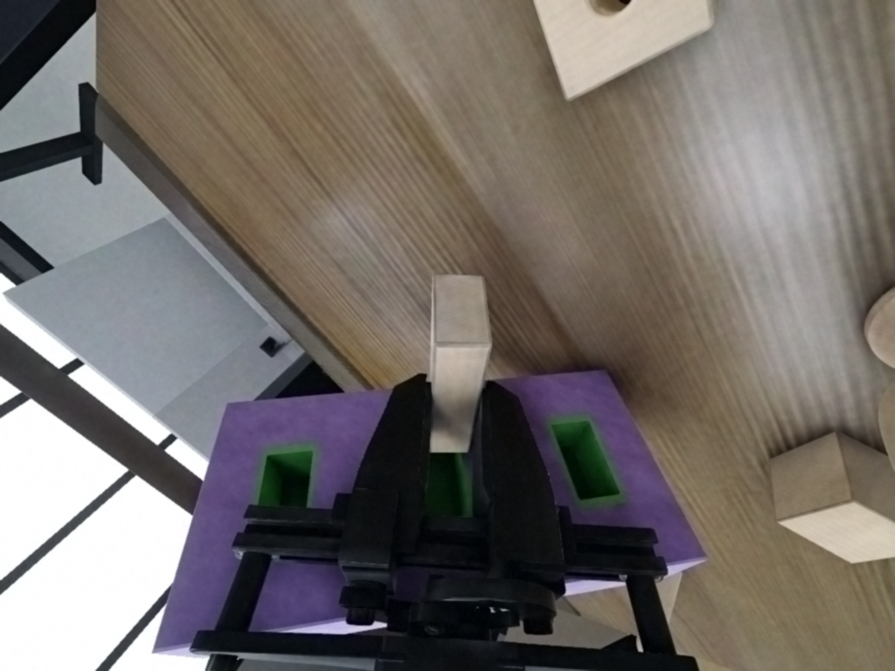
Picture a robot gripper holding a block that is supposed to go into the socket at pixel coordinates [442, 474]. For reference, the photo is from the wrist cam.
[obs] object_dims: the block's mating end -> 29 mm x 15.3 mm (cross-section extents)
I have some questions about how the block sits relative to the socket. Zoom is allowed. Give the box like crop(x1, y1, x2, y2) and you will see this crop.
crop(240, 260, 620, 640)
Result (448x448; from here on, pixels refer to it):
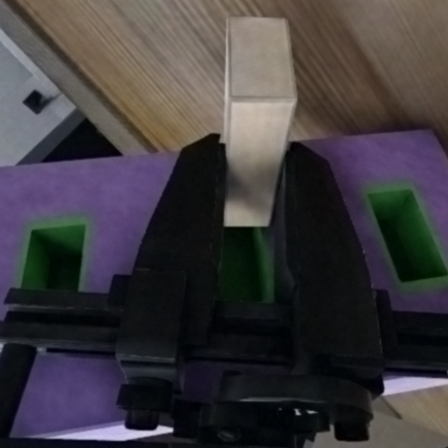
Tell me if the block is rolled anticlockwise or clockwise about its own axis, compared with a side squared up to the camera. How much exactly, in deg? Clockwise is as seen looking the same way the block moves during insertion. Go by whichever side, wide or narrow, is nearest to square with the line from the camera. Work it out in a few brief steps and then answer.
Across its leading end, its midline runs from (223, 186) to (267, 187)
Square to the camera, that would run from (223, 184) to (267, 189)
So it's rolled about 7° anticlockwise
Answer: Anticlockwise, 7 degrees
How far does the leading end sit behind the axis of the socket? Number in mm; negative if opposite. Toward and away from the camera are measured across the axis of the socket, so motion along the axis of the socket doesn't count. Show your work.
Leading end at (245, 187), socket at (238, 252)
Gap along the axis ≈ 3.6 mm
Pushed straight in, it lands at (244, 192)
Its miss has a component of 60.2 px away from the viewer
Scale that way ≈ 2.87 px/mm
Offset = 60.2 / 2.87 = 21.0 mm
Answer: 21.0
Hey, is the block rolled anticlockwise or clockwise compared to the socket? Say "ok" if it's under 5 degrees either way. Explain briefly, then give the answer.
Across its leading end, its midline runs from (223, 186) to (267, 187)
Matched to the socket, that would run from (223, 189) to (267, 184)
So it's rolled about 7° clockwise
Answer: Clockwise
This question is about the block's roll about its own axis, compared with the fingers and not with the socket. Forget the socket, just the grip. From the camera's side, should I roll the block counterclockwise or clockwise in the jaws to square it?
clockwise
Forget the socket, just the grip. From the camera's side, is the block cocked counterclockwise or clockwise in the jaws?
counterclockwise
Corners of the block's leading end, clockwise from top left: (223, 151), (265, 151), (270, 227), (222, 227)
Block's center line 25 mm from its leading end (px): (250, 143)
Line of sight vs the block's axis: 30 degrees
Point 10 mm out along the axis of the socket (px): (239, 238)
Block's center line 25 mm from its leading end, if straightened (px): (249, 143)
